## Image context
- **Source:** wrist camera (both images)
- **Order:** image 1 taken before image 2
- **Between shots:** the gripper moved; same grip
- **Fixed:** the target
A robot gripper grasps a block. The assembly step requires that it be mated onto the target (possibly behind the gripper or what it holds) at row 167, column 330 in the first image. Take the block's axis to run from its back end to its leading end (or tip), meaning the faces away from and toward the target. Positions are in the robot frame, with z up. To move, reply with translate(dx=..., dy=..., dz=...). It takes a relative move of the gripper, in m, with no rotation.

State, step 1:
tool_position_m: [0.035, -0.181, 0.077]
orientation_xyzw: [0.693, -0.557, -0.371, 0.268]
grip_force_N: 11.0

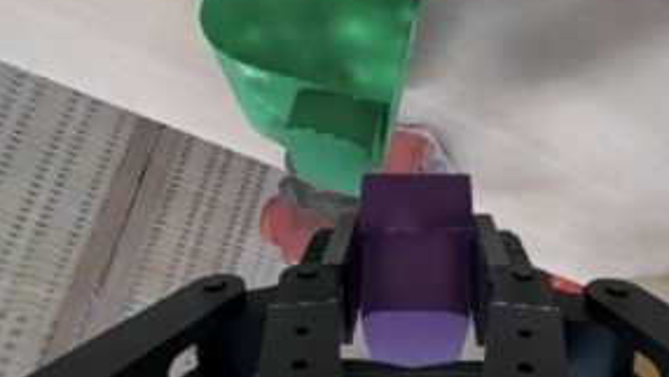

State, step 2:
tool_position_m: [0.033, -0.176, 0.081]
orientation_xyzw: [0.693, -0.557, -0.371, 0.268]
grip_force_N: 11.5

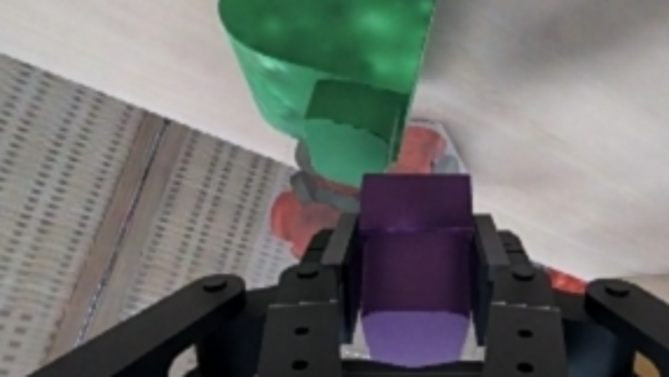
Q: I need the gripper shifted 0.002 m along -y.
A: translate(dx=0.000, dy=-0.002, dz=0.000)
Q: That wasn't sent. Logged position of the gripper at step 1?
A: [0.035, -0.181, 0.077]
